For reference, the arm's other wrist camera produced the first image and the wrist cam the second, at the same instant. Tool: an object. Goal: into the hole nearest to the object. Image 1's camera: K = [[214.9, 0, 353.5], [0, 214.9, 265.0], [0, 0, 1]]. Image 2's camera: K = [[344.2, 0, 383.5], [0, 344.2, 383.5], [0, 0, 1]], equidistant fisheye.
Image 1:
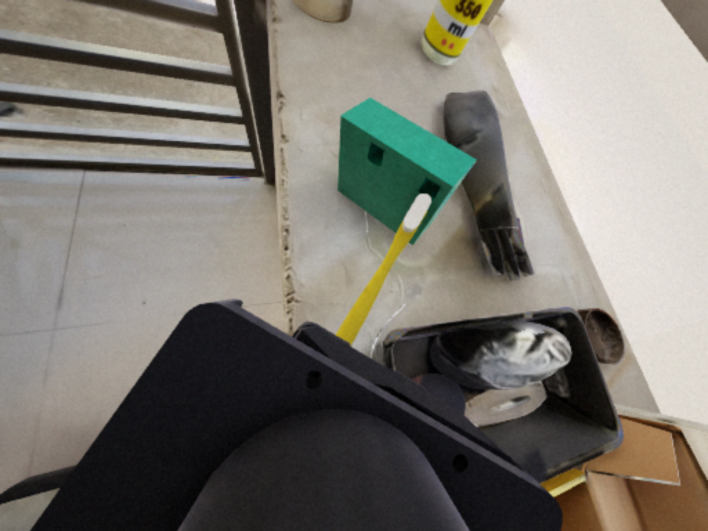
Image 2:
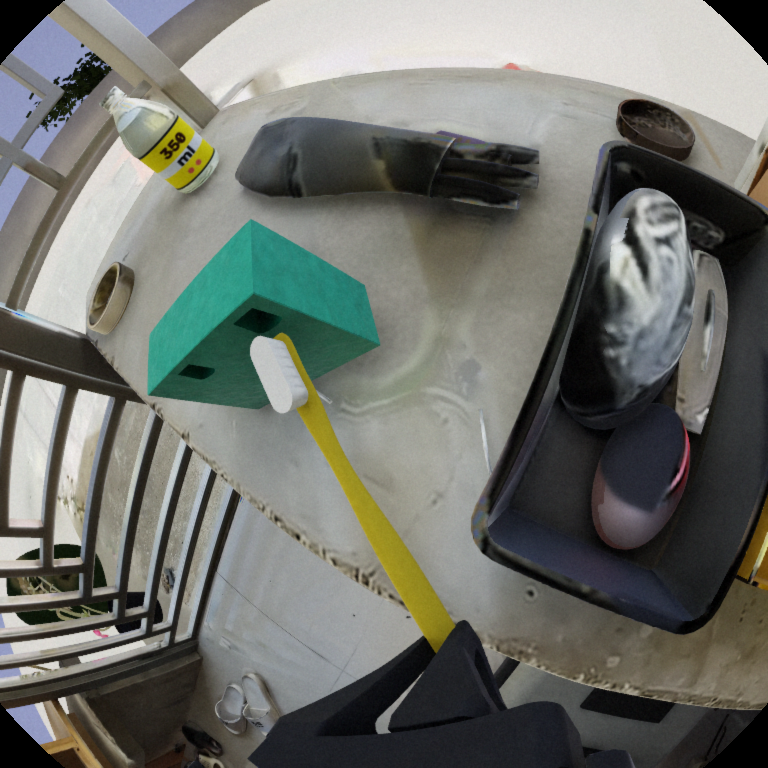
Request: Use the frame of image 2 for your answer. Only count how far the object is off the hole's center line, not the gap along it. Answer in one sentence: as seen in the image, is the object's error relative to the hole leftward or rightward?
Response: Its error is rightward.
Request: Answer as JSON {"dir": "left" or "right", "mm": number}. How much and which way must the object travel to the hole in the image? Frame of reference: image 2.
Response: {"dir": "left", "mm": 2.6}
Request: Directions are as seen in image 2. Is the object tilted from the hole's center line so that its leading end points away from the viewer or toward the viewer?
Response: Toward
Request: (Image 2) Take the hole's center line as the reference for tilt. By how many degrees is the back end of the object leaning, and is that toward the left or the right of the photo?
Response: 16.3°, toward the right.
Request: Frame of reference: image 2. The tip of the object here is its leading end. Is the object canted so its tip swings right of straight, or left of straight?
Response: Left
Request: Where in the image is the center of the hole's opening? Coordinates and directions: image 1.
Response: (428, 190)
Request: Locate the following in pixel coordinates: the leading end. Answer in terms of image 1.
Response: (424, 198)
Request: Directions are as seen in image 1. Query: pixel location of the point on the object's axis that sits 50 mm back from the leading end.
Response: (392, 254)
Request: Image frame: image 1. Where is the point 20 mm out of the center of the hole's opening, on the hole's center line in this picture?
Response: (414, 205)
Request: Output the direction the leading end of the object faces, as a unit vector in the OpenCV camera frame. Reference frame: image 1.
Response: [0.52, -0.84, 0.19]
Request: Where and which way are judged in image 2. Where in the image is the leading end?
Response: (267, 337)
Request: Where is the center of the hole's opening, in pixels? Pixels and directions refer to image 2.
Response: (258, 321)
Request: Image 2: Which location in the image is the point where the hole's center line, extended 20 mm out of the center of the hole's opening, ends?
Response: (263, 369)
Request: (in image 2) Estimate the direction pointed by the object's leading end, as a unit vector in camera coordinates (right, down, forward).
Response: [-0.48, -0.86, 0.17]
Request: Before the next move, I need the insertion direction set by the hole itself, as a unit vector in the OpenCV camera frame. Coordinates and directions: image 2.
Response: [-0.24, -0.92, 0.31]
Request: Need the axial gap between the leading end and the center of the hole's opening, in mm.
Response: 7.6 mm
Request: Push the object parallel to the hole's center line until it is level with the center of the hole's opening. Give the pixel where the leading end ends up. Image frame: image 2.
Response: (265, 320)
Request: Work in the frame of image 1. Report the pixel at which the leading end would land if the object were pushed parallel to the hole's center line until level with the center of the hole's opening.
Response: (430, 193)
